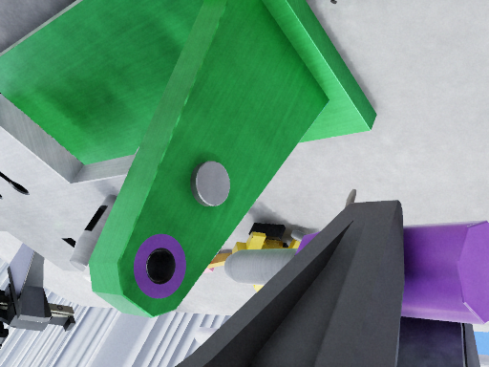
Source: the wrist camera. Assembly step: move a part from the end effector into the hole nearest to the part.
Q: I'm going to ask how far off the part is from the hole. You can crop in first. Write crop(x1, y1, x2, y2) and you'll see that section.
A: crop(120, 150, 330, 360)
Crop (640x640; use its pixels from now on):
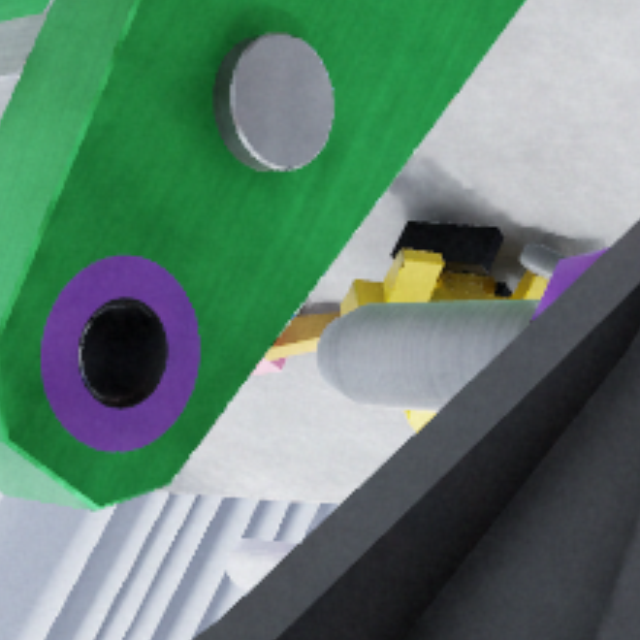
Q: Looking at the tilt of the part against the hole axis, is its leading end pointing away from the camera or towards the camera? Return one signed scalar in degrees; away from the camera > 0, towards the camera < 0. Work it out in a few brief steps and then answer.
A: Leading end at (344, 354)
10 mm back along its center line: (422, 356)
If it were straight, that would be at (437, 356)
The difference has a component of 13.3 px towards the camera
At about 9.15 px/mm, that's 13.3 / 9.15 = 1.5 mm
Its rear end leans asin(1.5 / 10) = 9° that way, so its leading end points away from the camera
Final answer: +9
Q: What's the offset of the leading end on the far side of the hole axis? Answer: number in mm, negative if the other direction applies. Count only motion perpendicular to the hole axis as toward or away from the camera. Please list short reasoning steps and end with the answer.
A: Leading end at (344, 354), hole at (123, 353)
Gap along the axis ≈ 29.0 mm
Pushed straight in, it lands at (128, 350)
Its miss has a component of 4.5 px away from the camera
Scale that way ≈ 8.86 px/mm
Offset = 4.5 / 8.86 = 0.5 mm
Final answer: +0.5
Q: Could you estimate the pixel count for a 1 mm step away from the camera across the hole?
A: 8.9
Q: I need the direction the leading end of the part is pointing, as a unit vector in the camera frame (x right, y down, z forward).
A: [-0.60, 0.12, 0.79]
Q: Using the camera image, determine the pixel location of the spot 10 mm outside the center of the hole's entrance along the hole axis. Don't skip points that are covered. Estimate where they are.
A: (190, 354)
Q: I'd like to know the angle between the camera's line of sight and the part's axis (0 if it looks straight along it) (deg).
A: 35°
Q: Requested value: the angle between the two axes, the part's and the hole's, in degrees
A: 8°
